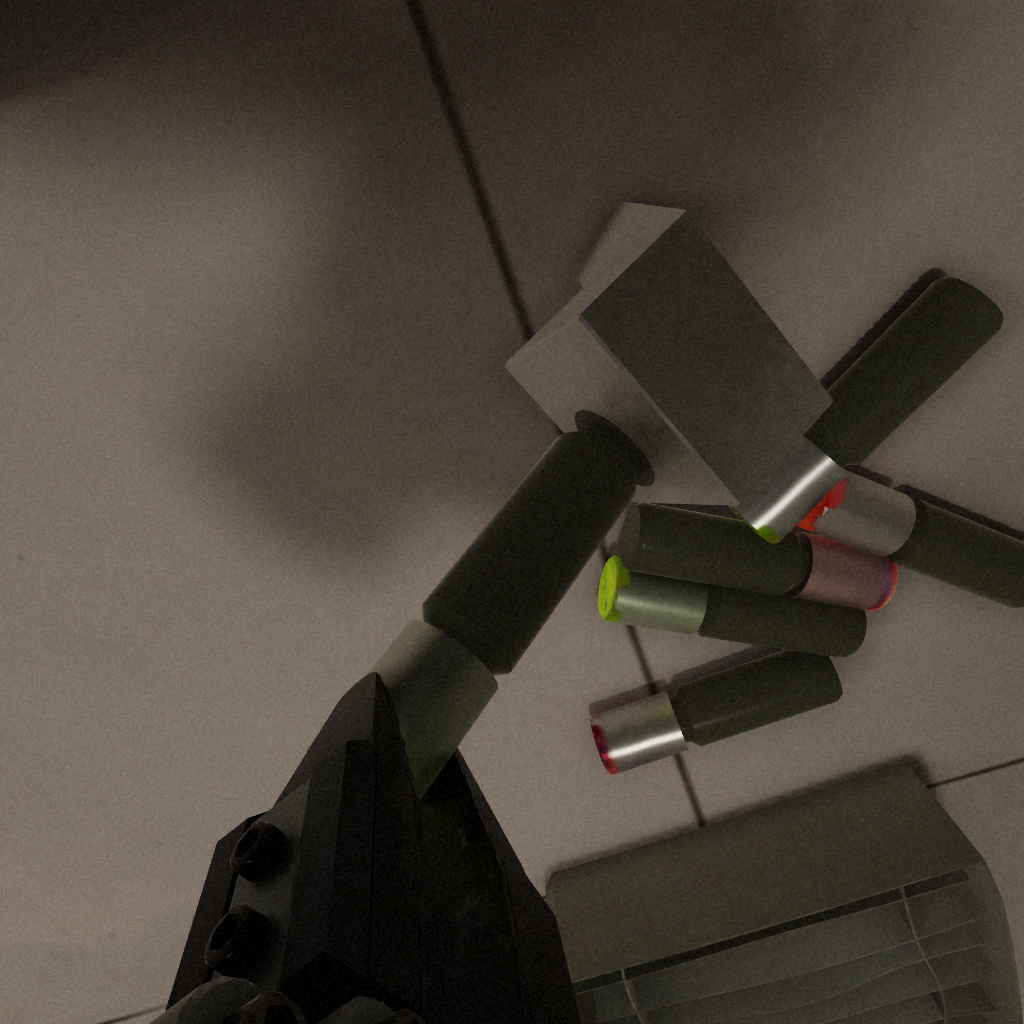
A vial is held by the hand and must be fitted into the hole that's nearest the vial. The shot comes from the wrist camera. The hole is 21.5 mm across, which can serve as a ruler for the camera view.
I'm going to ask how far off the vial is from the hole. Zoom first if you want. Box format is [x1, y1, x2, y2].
[160, 310, 650, 800]
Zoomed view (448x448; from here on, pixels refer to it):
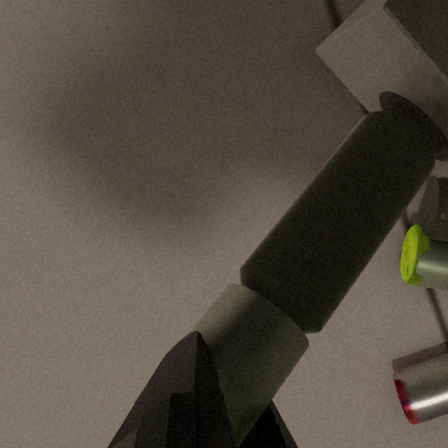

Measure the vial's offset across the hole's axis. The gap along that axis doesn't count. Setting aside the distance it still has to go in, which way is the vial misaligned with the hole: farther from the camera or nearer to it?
Farther

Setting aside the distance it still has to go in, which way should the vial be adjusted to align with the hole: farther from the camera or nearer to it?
Nearer

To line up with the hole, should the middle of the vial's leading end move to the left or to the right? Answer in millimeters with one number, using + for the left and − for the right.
-0.4

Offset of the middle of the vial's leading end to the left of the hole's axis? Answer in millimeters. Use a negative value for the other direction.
0.4

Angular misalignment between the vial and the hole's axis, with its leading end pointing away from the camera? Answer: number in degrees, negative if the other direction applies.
16

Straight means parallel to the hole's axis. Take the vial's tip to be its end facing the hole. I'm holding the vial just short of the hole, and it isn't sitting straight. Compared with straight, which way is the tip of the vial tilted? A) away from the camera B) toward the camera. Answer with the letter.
A

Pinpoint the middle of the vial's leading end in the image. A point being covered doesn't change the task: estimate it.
(400,139)

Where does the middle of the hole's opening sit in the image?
(414,127)

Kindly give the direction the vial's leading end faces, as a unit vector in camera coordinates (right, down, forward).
[0.56, -0.70, 0.44]

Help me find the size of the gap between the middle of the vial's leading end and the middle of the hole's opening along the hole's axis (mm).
3.9 mm

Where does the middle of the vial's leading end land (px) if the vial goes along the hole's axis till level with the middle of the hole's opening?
(411,127)

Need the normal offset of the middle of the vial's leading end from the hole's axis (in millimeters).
1.7 mm

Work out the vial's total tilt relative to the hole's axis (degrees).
17°
